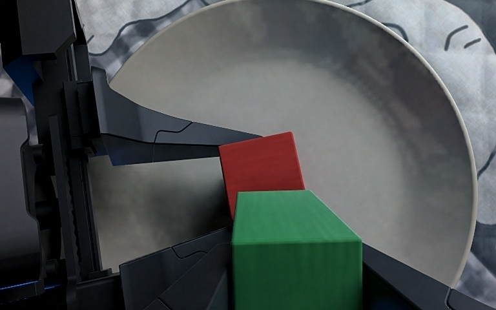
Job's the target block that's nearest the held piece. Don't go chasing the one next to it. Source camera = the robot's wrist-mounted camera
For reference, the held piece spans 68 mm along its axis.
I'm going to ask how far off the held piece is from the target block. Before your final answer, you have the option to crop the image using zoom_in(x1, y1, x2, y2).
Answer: zoom_in(130, 10, 430, 310)
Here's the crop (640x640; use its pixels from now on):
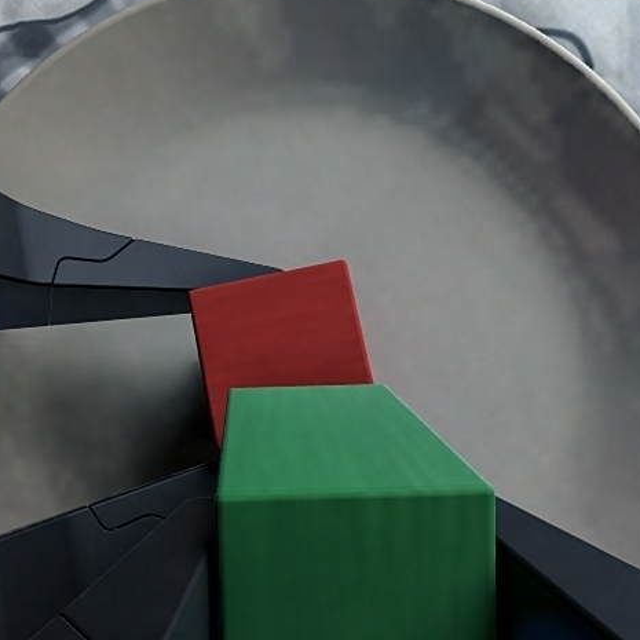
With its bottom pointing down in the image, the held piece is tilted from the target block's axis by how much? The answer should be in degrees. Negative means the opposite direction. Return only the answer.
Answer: -12.3
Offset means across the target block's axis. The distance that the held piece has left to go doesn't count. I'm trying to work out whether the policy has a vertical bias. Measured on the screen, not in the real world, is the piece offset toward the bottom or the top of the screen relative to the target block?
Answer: Bottom
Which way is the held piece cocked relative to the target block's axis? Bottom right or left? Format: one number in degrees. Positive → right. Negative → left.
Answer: -5.1
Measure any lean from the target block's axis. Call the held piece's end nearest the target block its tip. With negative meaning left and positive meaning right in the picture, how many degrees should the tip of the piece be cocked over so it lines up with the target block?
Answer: 5.1°
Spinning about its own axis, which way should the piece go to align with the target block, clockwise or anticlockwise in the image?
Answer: It should go anticlockwise.
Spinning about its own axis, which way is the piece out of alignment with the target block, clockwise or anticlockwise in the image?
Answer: It's out clockwise.
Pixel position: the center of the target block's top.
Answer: [281, 354]
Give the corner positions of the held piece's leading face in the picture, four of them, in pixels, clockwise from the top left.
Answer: [227, 387], [386, 383], [389, 541], [232, 545]
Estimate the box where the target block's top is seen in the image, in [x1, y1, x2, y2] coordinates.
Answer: [184, 256, 382, 454]
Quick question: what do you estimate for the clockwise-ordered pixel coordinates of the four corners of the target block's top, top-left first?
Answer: [184, 290], [346, 256], [382, 421], [215, 454]
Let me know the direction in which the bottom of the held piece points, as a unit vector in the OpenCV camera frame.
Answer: [-0.01, -0.07, 1.00]
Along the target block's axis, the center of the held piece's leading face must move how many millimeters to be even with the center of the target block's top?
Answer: Can't tell exactly from nearly end-on: probably 8 to 26 mm. A side view would settle it.
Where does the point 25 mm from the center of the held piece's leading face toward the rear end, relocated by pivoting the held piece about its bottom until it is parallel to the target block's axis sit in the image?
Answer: [305, 469]
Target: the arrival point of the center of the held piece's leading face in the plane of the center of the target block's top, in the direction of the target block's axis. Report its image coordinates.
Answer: [310, 463]
